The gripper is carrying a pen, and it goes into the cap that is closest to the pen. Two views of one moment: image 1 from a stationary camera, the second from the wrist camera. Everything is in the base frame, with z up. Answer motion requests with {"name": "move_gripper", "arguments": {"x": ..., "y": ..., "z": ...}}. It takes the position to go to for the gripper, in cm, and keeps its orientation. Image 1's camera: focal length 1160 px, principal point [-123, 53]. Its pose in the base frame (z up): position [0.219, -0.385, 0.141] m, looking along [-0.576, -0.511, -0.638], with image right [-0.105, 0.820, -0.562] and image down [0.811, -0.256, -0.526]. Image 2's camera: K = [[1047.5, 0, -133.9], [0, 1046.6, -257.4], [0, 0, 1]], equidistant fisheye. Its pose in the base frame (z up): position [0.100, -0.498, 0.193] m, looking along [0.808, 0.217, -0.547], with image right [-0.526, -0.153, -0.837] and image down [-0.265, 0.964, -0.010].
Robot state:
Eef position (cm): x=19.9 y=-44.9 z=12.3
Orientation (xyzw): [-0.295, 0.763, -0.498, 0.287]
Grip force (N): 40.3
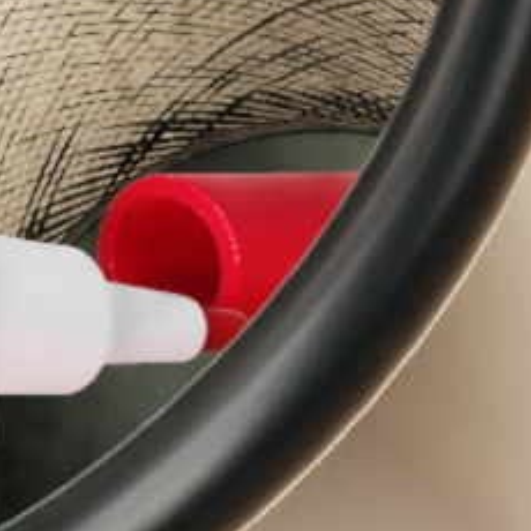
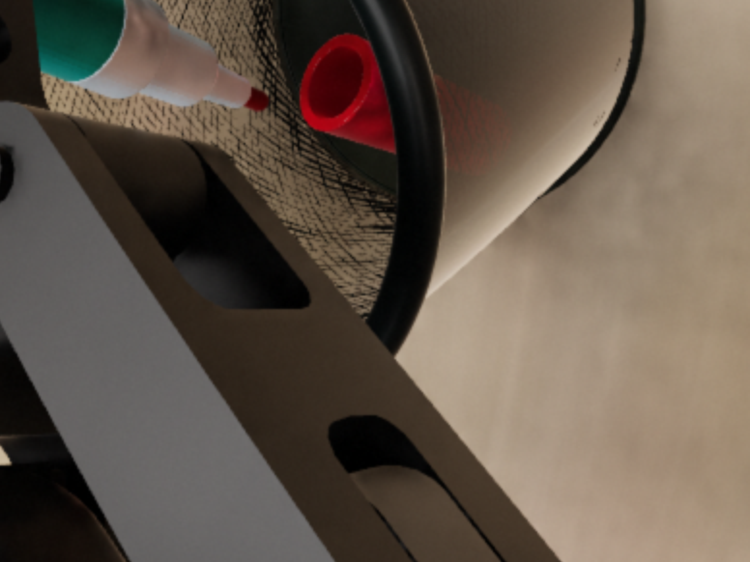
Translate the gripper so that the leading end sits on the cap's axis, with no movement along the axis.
{"name": "move_gripper", "arguments": {"x": 19.1, "y": -45.9, "z": 12.3}}
